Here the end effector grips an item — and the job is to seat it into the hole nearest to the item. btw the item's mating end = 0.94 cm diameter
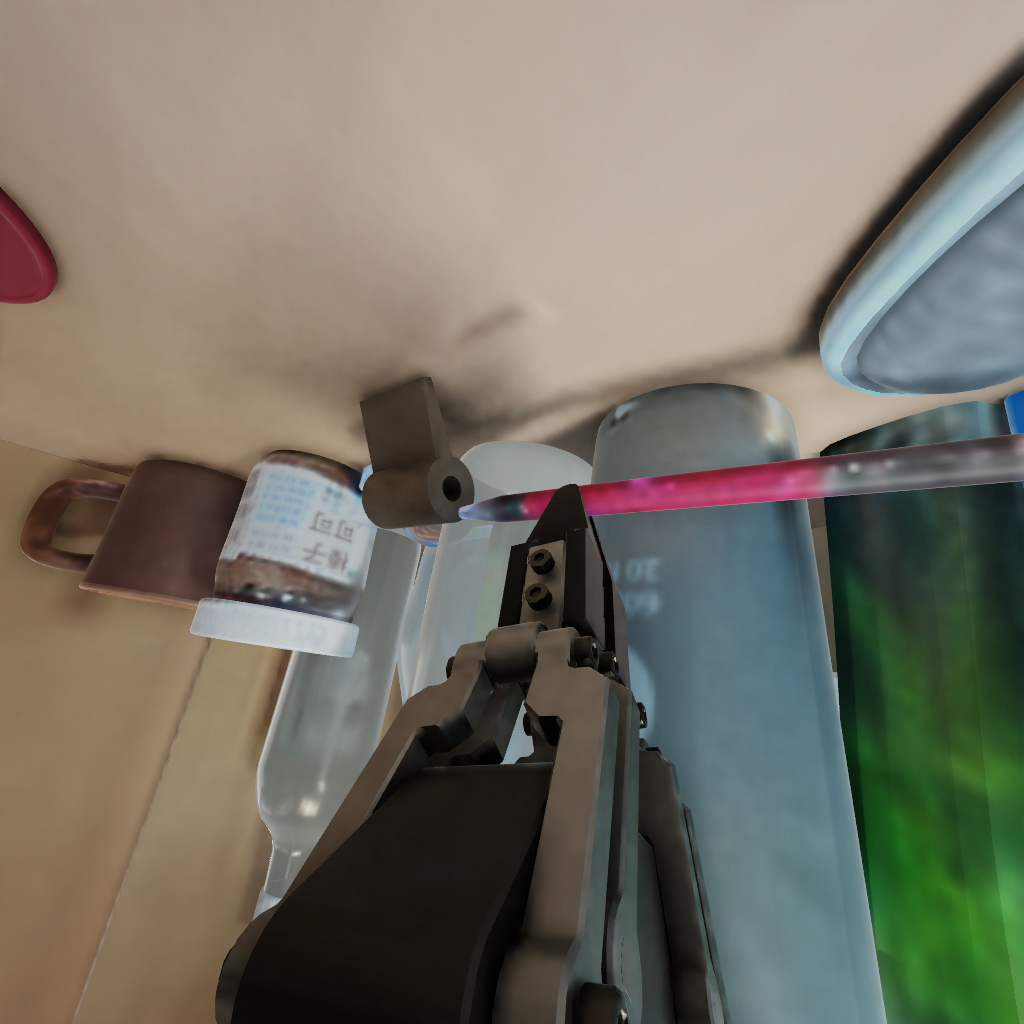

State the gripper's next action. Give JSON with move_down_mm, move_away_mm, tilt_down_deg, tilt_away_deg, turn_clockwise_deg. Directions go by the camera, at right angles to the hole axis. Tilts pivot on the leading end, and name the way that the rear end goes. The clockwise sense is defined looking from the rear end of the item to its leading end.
{"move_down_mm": -9.7, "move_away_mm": 3.1, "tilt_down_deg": -1, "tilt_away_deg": -5, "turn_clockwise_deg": 0}
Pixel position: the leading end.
[462, 512]
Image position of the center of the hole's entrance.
[452, 488]
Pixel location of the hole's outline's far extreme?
[461, 487]
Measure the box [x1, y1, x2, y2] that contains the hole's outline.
[442, 475, 461, 501]
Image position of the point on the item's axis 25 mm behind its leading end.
[519, 507]
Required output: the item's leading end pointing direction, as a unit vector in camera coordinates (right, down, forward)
[-0.85, 0.08, 0.53]
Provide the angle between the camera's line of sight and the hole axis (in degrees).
46
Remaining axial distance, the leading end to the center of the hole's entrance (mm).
6.3 mm
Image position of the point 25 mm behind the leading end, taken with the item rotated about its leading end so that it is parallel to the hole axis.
[515, 506]
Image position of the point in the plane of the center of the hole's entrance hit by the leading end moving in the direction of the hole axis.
[450, 514]
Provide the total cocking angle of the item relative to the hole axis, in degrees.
6
